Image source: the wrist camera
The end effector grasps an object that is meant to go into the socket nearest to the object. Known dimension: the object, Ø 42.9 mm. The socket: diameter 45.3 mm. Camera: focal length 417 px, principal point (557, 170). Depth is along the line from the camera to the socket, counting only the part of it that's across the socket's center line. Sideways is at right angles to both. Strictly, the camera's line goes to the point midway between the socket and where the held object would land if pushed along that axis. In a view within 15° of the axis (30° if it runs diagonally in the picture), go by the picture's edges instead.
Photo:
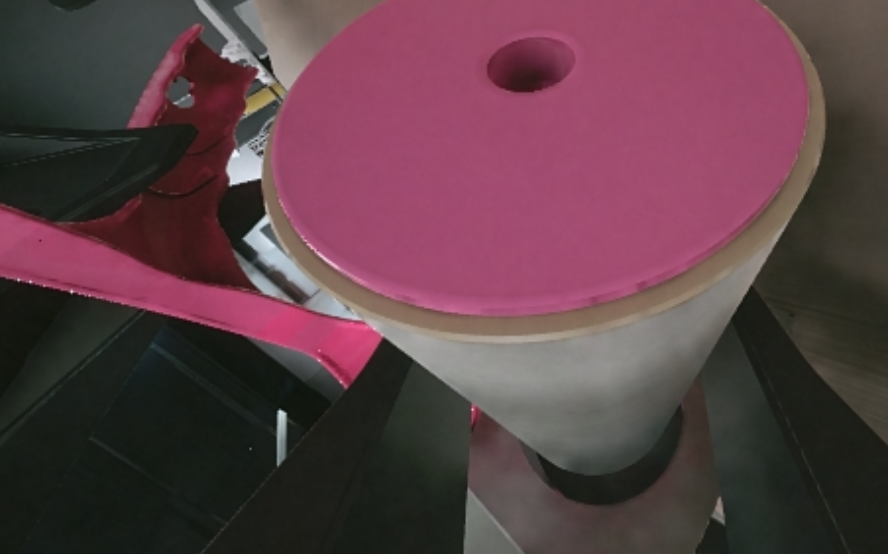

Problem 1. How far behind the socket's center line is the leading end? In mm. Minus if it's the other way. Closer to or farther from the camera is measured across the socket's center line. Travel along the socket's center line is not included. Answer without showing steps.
3.5
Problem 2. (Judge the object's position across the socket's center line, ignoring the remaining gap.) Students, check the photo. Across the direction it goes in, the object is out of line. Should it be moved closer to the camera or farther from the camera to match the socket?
Closer
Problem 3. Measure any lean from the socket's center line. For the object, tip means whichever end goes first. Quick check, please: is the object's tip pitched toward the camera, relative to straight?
No
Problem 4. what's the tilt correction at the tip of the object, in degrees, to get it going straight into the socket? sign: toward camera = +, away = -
+7°
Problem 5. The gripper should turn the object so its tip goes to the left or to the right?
So the tip goes to the right.
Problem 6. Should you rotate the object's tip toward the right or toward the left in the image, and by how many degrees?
Toward the right, 4°
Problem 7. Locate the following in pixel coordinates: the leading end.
(589, 375)
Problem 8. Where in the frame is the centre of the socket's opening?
(595, 398)
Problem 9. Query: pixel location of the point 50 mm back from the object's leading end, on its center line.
(575, 302)
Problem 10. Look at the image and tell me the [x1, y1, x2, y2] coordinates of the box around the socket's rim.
[514, 316, 682, 504]
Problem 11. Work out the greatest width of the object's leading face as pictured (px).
179 px
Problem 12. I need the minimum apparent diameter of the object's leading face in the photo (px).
162 px
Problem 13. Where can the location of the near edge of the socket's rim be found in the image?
(644, 490)
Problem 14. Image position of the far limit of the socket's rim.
(558, 328)
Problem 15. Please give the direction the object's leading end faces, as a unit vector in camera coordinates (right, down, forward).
[0.11, 0.63, 0.77]
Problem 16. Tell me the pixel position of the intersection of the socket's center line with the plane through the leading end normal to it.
(591, 390)
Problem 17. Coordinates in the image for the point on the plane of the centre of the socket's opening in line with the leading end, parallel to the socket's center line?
(593, 382)
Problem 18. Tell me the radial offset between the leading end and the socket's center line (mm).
3.8 mm
